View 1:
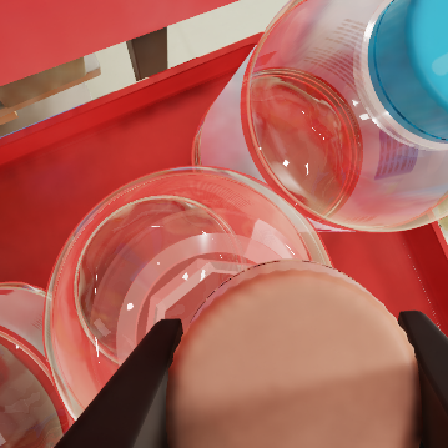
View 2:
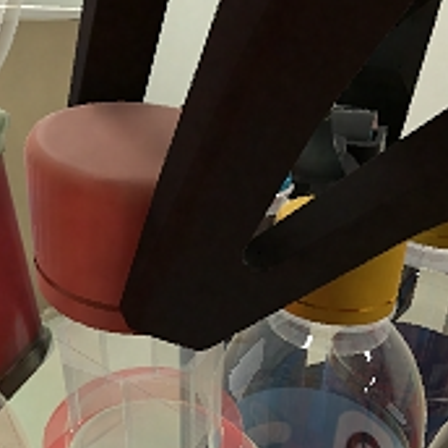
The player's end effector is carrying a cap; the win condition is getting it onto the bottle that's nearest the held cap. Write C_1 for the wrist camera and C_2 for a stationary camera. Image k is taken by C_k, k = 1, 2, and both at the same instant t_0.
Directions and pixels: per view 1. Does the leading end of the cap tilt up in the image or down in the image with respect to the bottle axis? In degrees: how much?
Up, 1°

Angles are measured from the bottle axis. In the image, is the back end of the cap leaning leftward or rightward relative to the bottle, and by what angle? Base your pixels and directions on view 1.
Leftward, 10°

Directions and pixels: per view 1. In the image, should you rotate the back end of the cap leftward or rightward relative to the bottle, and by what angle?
Rightward, 10°

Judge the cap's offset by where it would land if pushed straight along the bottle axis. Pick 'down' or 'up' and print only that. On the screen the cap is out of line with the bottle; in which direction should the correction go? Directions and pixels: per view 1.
up
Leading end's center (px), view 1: [290, 373]
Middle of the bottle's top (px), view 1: [232, 348]
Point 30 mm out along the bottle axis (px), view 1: [271, 385]
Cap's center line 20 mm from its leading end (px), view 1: [295, 406]
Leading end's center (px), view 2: [139, 268]
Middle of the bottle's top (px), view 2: [139, 330]
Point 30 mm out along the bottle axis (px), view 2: [127, 112]
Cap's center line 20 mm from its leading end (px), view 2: [143, 139]
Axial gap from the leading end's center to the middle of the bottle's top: 6.3 mm
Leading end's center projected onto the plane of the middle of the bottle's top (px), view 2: [141, 304]
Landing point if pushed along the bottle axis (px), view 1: [281, 366]

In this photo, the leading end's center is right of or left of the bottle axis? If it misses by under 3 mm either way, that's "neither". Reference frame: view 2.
neither
